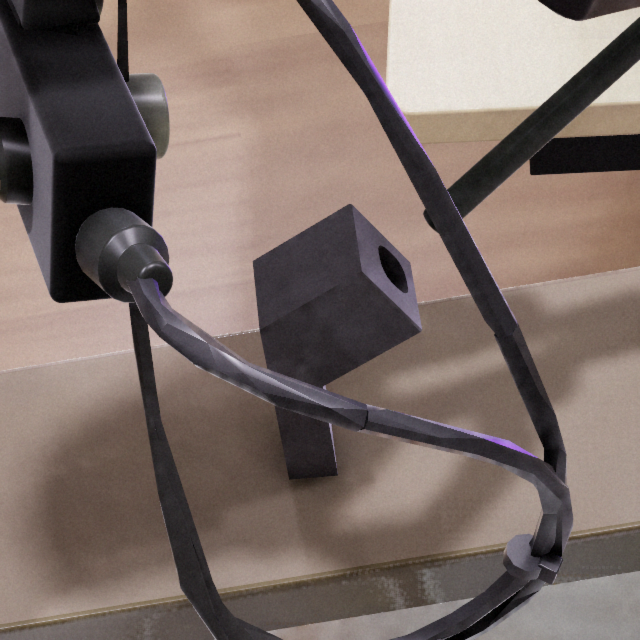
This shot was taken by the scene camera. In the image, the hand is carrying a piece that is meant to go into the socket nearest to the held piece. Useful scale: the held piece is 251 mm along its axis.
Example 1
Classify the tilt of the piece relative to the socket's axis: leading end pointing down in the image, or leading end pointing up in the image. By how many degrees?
11.8 degrees down
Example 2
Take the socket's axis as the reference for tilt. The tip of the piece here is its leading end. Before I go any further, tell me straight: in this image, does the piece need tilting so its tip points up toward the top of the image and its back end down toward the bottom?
Yes
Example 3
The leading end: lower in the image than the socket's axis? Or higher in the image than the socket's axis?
higher
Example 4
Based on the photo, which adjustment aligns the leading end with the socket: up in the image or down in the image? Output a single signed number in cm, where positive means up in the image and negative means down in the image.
-0.50
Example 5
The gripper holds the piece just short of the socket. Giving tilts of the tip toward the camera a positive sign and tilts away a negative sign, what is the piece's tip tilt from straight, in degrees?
+9.0°
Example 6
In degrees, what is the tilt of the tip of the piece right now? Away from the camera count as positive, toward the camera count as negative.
-9.0°
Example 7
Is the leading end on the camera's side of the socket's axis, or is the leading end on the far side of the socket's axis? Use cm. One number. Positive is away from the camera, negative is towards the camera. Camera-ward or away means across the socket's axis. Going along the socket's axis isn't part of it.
0.16
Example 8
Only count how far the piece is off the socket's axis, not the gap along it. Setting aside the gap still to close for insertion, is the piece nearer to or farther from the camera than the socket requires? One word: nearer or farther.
farther
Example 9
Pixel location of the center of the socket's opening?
(393, 269)
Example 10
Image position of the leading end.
(431, 225)
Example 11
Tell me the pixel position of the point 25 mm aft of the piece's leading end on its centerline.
(502, 161)
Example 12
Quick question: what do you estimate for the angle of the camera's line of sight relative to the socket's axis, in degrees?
71.3
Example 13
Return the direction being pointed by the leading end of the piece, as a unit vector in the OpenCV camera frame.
[-0.73, 0.65, 0.21]
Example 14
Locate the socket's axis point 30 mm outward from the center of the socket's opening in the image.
(489, 214)
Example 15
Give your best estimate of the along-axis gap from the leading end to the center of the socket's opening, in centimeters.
1.44
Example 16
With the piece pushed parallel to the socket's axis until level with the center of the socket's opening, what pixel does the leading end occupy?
(385, 252)
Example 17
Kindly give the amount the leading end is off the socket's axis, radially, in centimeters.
0.52
